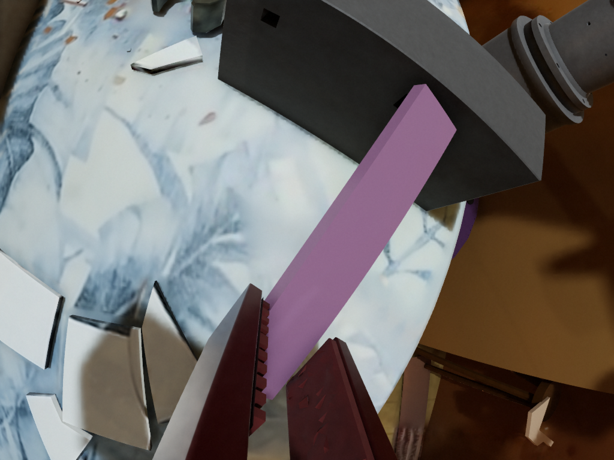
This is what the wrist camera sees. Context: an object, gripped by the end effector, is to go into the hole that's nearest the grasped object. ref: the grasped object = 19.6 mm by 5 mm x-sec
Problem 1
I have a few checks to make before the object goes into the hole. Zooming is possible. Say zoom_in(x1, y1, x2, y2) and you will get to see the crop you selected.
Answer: zoom_in(240, 0, 570, 330)
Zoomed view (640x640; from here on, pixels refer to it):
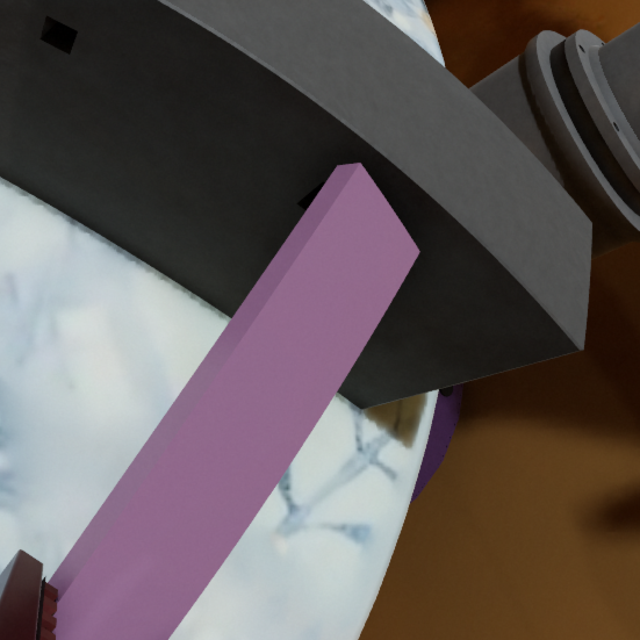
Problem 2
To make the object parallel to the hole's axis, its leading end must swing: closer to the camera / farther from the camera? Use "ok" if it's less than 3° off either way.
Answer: farther
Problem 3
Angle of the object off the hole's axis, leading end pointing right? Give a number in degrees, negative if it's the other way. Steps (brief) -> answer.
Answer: Leading end at (380, 209)
50 mm back along its center line: (211, 469)
If it were straight, that would be at (271, 489)
The difference has a component of 66.1 px left
At about 7.53 px/mm, that's 66.1 / 7.53 = 8.8 mm
Its rear end leans asin(8.8 / 50) = 10° that way, so its leading end points right
Answer: 10
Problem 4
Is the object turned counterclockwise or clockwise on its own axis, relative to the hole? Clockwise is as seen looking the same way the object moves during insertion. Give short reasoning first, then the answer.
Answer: Across its leading end, its midline runs from (348, 164) to (408, 251)
Matched to the hole, that would run from (336, 168) to (422, 249)
So it's rolled about 19° clockwise
Answer: clockwise
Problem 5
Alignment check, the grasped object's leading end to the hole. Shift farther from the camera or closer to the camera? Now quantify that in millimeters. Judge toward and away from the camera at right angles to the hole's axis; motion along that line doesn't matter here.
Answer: 14.7 mm farther
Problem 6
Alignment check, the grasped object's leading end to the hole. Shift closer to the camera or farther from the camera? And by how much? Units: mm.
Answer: 14.7 mm farther
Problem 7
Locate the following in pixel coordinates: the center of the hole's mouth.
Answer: (358, 231)
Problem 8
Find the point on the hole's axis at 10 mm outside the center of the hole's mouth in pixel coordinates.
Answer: (344, 269)
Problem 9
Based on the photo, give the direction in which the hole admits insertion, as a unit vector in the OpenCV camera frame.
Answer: [0.45, -0.86, 0.24]
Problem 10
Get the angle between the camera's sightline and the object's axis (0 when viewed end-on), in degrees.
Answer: 56
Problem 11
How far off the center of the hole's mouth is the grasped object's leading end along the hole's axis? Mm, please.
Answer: 6.6 mm
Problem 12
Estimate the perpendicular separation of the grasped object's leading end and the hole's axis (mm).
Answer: 14.8
